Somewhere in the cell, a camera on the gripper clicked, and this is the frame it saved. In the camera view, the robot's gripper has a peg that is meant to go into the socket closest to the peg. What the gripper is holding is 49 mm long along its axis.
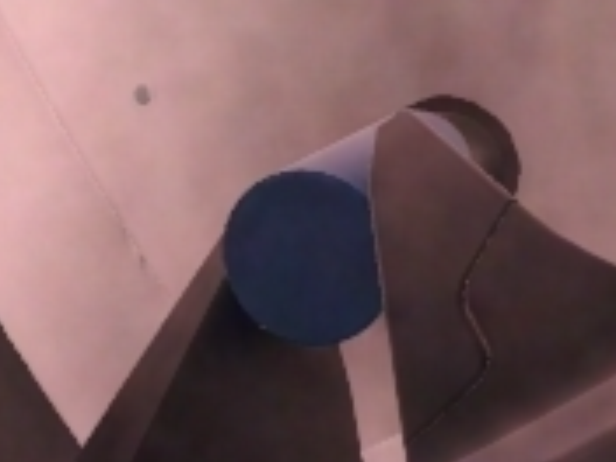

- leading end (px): (416, 167)
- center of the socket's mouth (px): (447, 169)
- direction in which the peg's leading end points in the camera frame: [0.20, -0.13, 0.97]
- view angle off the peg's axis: 15°
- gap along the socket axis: 9.0 mm
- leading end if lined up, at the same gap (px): (432, 183)
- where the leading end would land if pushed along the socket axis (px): (432, 154)
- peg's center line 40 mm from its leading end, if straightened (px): (309, 252)
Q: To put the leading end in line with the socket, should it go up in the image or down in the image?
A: down
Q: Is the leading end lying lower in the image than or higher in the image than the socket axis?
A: higher
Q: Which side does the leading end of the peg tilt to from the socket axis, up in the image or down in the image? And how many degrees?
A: down, 3°
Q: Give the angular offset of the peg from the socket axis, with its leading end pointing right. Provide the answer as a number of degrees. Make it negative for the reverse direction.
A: -4
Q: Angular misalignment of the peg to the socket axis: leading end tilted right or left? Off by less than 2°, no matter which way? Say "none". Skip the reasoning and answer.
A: left
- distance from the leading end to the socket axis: 3.1 mm
